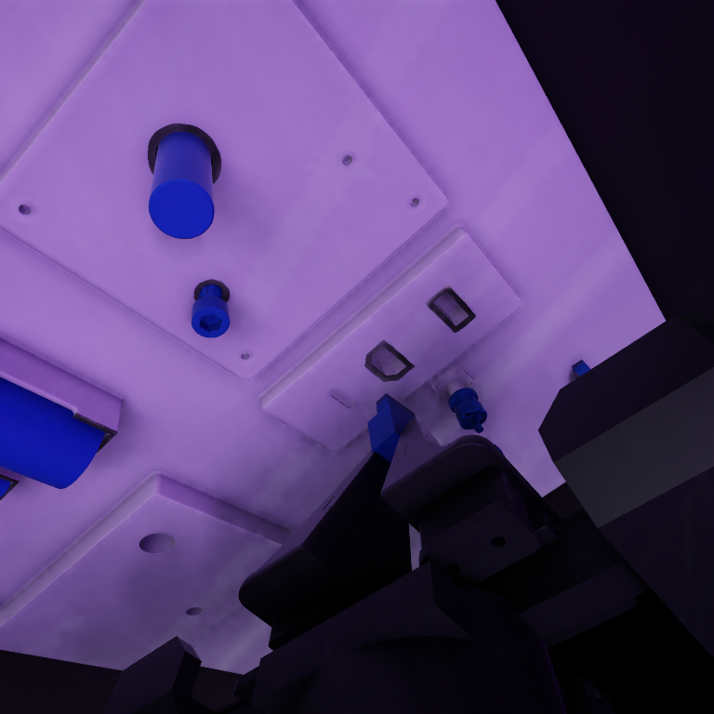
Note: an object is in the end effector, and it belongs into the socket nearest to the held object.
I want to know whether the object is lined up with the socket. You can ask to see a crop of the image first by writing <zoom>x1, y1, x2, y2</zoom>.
<zoom>310, 320, 440, 450</zoom>
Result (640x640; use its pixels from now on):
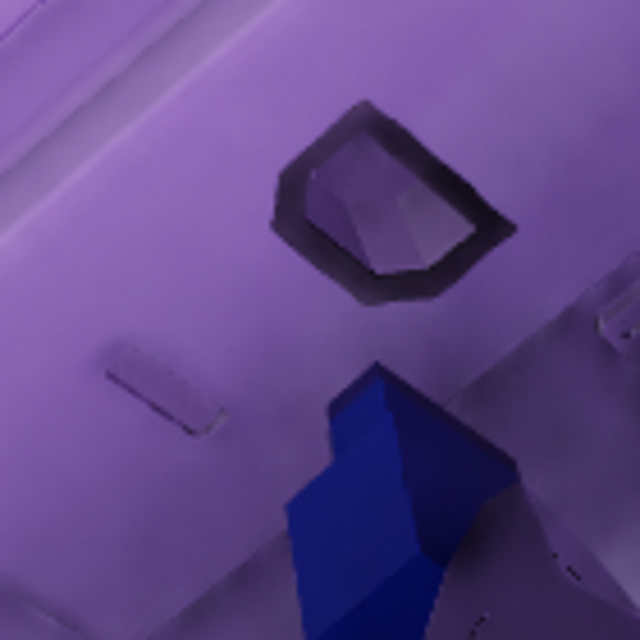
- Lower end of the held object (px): x=413, y=440
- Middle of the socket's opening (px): x=382, y=216
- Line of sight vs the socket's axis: 42°
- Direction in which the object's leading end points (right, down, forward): [-0.08, -0.56, 0.83]
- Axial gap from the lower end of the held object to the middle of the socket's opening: 27.6 mm
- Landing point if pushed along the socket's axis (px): x=327, y=234
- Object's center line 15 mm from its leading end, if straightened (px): x=468, y=569
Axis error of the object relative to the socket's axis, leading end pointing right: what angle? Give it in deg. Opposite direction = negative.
7
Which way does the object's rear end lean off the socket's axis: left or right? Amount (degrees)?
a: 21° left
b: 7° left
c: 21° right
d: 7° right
b
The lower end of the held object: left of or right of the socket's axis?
Left
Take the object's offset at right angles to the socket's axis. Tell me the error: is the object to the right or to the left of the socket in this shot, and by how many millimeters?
To the left, 5.2 millimeters
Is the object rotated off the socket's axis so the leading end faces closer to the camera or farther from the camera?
Farther
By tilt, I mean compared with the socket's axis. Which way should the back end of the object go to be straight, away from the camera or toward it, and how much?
Away from the camera, 7 degrees.
